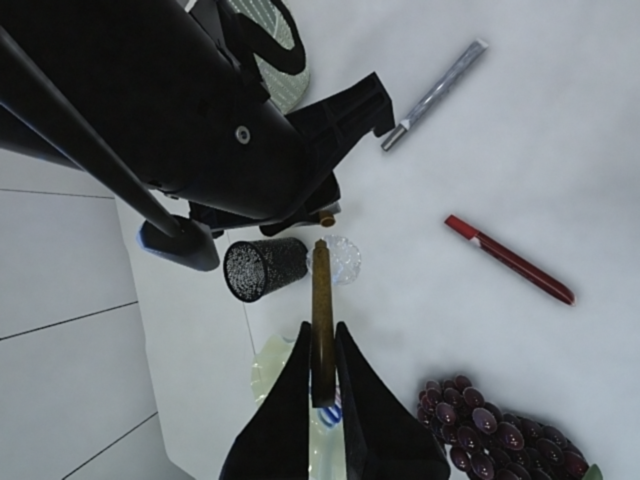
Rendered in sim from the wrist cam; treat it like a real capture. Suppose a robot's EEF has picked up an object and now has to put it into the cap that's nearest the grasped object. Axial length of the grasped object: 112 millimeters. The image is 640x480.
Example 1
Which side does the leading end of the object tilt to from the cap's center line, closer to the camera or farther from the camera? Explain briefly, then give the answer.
If it were straight, the object would be seen about 55° from end-on
It's seen about 52° from end-on
Its rear end leans 55 - 52 = 3° closer to the camera, so its leading end points farther from the camera
Answer: Farther
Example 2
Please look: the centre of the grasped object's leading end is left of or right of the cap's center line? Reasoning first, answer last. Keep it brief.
Leading end at (320, 238), cap at (328, 222)
Gap along the axis ≈ 17.1 mm
Pushed straight in, it lands at (318, 223)
Its miss has a component of 9.7 px left
Scale that way ≈ 1.08 px/mm
Offset = 9.7 / 1.08 = 9.0 mm
Answer: Left
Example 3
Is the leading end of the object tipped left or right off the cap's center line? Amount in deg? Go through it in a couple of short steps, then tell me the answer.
Leading end at (320, 238)
50 mm back along its center line: (321, 294)
If it were straight, that would be at (330, 294)
The difference has a component of 8.2 px left
At about 1.39 px/mm, that's 8.2 / 1.39 = 5.9 mm
Its rear end leans asin(5.9 / 50) = 7° that way, so its leading end points right
Answer: Right, 7 degrees
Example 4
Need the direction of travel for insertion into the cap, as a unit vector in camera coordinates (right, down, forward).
[-0.14, -0.81, 0.57]
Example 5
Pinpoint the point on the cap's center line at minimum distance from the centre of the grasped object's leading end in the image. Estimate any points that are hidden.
(331, 237)
